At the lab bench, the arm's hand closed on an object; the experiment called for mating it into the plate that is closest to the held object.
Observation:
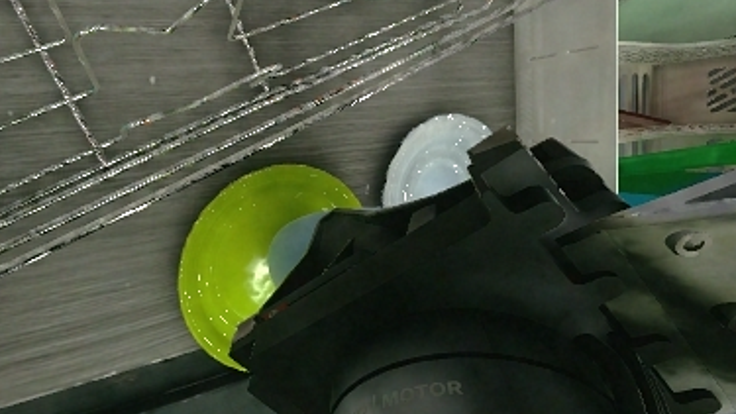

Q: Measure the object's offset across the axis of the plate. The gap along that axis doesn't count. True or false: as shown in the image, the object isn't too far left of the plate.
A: True

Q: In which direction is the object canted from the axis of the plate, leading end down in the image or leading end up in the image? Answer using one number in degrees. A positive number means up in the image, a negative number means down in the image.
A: -7

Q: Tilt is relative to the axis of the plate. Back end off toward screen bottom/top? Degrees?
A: Toward screen top, 7°

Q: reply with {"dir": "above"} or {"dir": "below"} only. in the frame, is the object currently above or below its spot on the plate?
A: {"dir": "above"}

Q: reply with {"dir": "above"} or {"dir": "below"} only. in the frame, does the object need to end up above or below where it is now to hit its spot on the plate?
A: {"dir": "below"}
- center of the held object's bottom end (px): [301, 256]
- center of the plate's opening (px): [287, 268]
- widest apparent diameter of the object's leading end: 75 px
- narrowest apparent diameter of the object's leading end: 65 px
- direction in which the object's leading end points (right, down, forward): [-0.43, 0.07, 0.90]
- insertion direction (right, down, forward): [-0.41, -0.05, 0.91]

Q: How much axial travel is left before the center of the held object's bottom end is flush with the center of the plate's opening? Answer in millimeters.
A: Hard to tell from this far: probably 0 to 15 mm. A closer look would help.
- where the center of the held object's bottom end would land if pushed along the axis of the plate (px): [297, 254]
